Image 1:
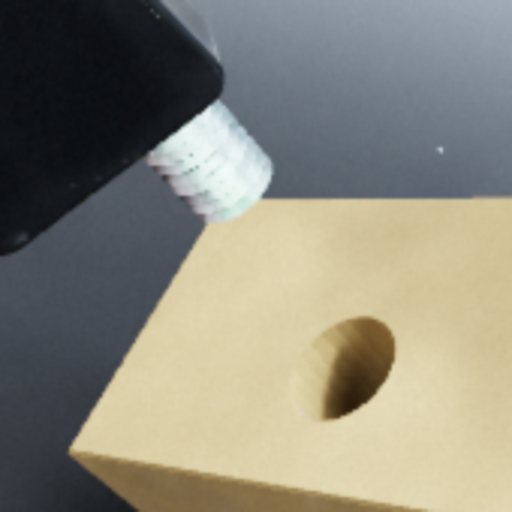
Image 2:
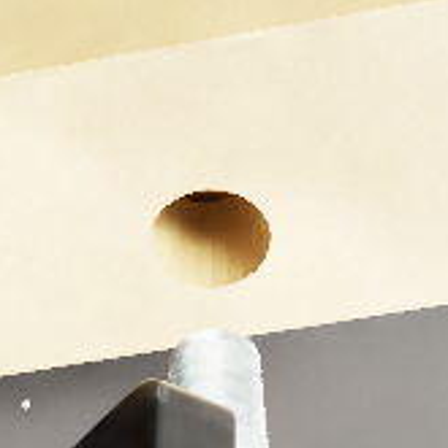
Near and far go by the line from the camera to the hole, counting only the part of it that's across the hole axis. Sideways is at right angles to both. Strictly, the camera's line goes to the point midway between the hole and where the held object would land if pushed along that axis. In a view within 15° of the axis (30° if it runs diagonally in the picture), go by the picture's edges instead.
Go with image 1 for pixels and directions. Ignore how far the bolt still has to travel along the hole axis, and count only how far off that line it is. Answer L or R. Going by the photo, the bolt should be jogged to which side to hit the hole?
L
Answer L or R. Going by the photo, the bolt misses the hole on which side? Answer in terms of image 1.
R
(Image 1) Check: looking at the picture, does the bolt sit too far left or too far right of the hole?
Too far right
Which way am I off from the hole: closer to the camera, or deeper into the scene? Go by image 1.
Deeper into the scene.
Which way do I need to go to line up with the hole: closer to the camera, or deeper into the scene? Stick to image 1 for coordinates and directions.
Closer to the camera.
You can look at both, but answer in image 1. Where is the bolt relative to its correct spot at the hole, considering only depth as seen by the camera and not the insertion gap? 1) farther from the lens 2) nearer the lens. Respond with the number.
1
